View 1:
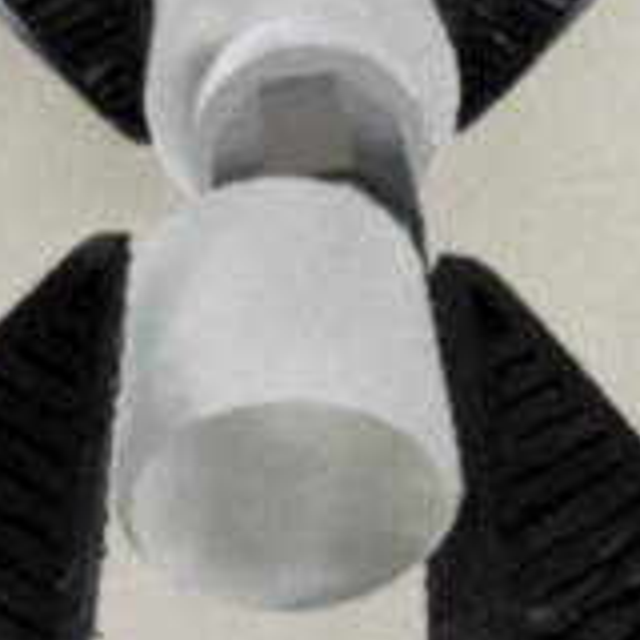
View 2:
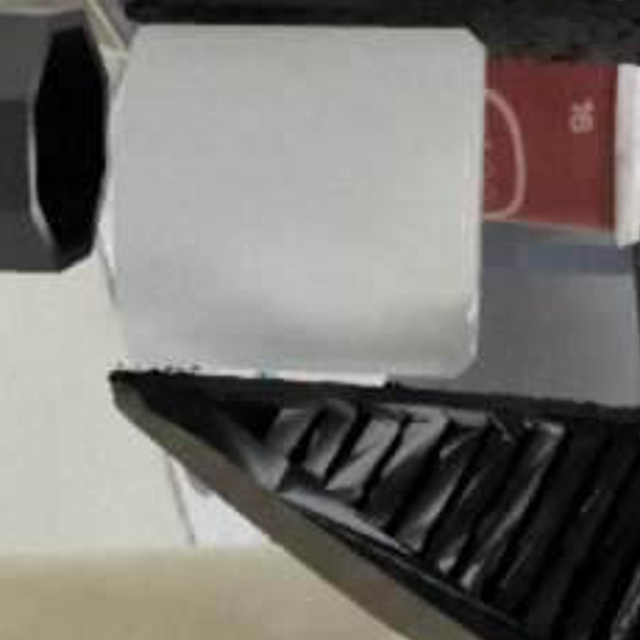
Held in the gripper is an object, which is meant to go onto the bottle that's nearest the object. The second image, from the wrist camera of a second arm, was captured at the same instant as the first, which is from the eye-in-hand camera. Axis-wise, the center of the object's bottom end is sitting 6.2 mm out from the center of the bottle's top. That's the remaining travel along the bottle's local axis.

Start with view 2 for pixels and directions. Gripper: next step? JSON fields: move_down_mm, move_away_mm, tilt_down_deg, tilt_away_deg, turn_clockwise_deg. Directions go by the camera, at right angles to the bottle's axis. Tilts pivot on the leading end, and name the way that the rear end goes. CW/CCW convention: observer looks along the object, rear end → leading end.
{"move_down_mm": -4.4, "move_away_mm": 0.2, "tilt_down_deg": 0, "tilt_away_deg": -6, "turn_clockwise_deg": 0}
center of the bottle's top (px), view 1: [322, 267]
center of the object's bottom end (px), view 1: [278, 301]
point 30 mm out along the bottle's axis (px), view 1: [344, 465]
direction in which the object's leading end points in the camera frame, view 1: [-0.02, -0.52, 0.85]
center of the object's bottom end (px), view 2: [145, 197]
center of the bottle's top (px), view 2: [71, 140]
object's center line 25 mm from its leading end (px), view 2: [462, 205]
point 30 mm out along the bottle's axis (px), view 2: [445, 147]
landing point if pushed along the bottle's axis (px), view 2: [70, 195]
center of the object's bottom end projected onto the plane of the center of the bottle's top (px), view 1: [276, 266]
